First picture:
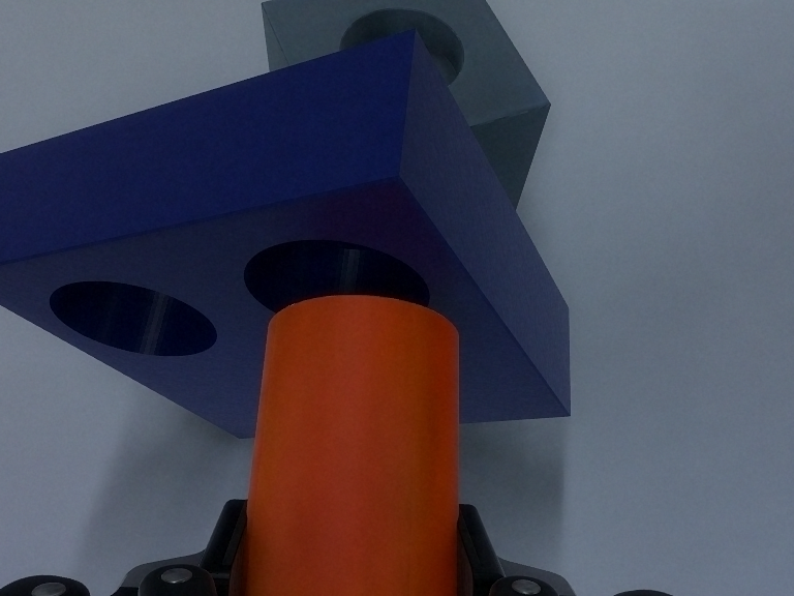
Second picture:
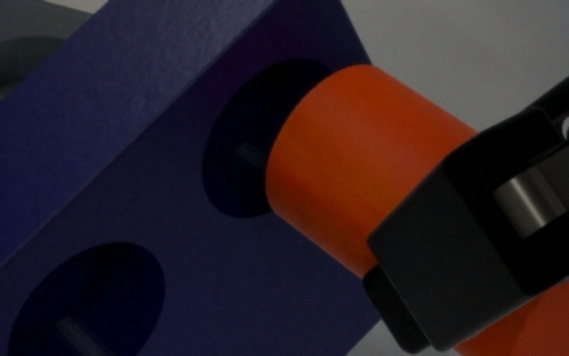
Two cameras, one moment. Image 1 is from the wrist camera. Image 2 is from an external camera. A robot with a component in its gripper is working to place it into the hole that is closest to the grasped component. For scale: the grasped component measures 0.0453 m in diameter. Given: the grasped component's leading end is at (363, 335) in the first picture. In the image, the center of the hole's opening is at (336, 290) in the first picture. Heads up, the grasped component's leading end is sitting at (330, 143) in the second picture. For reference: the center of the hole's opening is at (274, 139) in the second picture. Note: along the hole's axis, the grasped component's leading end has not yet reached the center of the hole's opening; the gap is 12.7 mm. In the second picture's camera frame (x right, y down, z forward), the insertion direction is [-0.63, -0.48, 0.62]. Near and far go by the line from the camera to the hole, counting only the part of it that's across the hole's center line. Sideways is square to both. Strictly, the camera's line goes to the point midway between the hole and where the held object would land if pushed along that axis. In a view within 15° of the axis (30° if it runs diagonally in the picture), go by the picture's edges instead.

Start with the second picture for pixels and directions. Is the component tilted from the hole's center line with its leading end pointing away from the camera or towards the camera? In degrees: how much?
4° towards
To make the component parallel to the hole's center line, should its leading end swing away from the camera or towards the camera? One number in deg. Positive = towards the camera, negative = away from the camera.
-4
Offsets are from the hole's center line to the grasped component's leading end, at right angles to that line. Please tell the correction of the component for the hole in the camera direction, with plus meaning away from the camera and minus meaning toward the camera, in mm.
-3.6 mm
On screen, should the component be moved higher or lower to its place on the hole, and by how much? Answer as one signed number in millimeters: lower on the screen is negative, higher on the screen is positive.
-7.8 mm
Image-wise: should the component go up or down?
Down
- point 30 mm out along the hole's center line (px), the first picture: (320, 403)
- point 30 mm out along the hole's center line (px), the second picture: (350, 196)
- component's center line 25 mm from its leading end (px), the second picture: (400, 192)
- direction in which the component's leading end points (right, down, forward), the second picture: [-0.67, -0.50, 0.55]
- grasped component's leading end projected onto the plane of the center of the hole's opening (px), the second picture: (299, 120)
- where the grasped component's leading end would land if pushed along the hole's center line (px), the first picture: (369, 289)
